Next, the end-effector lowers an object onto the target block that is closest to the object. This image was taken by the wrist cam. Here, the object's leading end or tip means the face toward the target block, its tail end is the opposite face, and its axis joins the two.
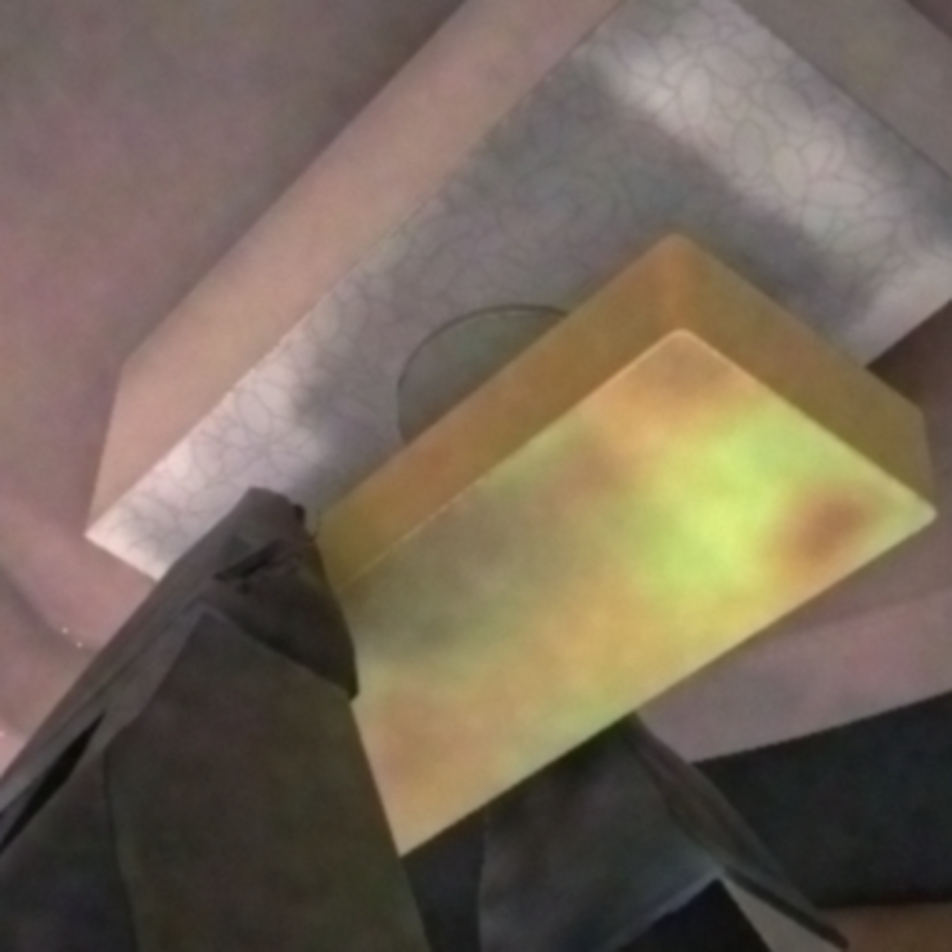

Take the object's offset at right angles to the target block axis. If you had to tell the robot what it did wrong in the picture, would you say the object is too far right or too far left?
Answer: I'd say it's too far left.
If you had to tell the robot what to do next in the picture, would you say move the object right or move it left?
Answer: I'd say move it right.
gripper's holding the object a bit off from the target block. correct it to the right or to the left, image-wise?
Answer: to the right
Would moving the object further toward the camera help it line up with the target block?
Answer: Yes
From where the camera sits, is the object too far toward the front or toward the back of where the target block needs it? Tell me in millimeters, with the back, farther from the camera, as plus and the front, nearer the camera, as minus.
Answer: +10 mm
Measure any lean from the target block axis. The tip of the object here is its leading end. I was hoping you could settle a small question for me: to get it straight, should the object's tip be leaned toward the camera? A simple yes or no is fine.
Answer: No
